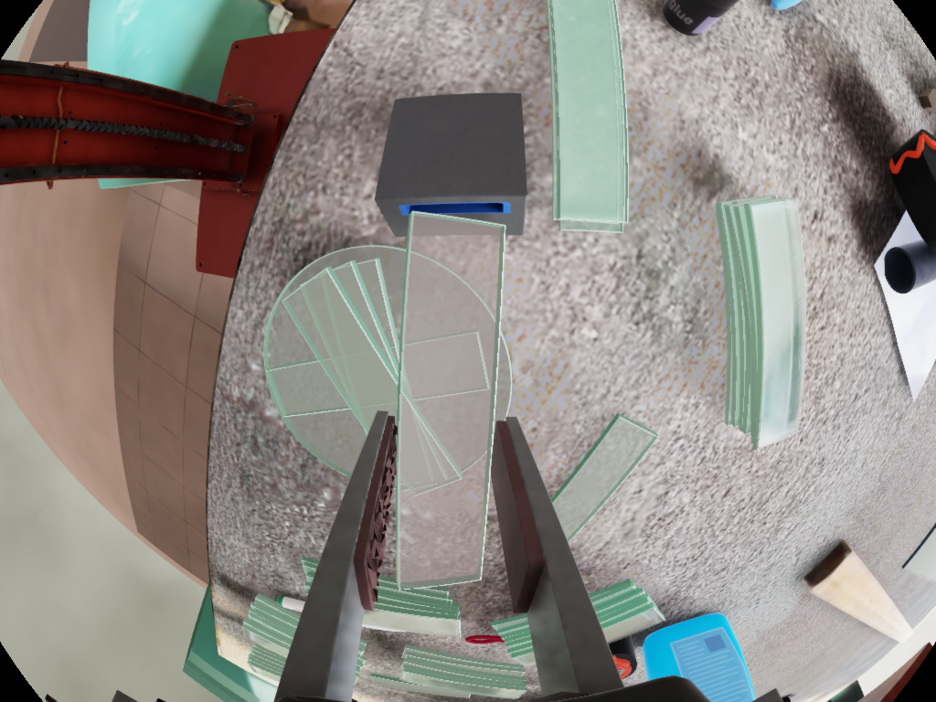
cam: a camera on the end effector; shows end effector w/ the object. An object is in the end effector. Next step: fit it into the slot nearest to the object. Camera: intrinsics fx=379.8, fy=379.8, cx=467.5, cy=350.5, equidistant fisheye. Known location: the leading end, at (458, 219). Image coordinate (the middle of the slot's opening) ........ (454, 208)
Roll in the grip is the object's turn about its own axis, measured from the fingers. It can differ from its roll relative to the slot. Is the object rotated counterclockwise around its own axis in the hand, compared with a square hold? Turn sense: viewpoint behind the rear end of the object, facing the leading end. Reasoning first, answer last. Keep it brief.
Across its leading end, its midline runs from (410, 212) to (503, 226)
Square in the fingers, that would run from (410, 216) to (506, 223)
So it's rolled about 15° clockwise
So: No
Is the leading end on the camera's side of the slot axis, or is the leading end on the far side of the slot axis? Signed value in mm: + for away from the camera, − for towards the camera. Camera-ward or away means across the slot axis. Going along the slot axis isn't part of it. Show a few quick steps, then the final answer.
Leading end at (458, 219), slot at (454, 208)
Gap along the axis ≈ 5.1 mm
Pushed straight in, it lands at (459, 205)
Its miss has a component of 3.3 px towards the camera
Scale that way ≈ 1.71 px/mm
Offset = 3.3 / 1.71 = 1.9 mm
So: -1.9
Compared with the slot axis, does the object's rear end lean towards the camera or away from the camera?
Away
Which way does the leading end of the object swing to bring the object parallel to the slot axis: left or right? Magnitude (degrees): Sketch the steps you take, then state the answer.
Leading end at (458, 219)
50 mm back along its center line: (448, 384)
If it were straight, that would be at (450, 385)
The difference has a component of 1.7 px left
At about 3.56 px/mm, that's 1.7 / 3.56 = 0.5 mm
Its rear end leans asin(0.5 / 50) = 1° that way, so its leading end points right
So: Left, 1°
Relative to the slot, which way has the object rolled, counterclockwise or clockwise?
Clockwise
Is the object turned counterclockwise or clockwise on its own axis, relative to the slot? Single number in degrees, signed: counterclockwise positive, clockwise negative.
-24
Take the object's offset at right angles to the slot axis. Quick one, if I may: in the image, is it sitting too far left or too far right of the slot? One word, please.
right
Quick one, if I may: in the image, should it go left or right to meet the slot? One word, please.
left
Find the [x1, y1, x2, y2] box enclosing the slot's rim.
[405, 203, 503, 214]
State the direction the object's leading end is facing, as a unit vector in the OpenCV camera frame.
[0.06, -1.00, -0.04]
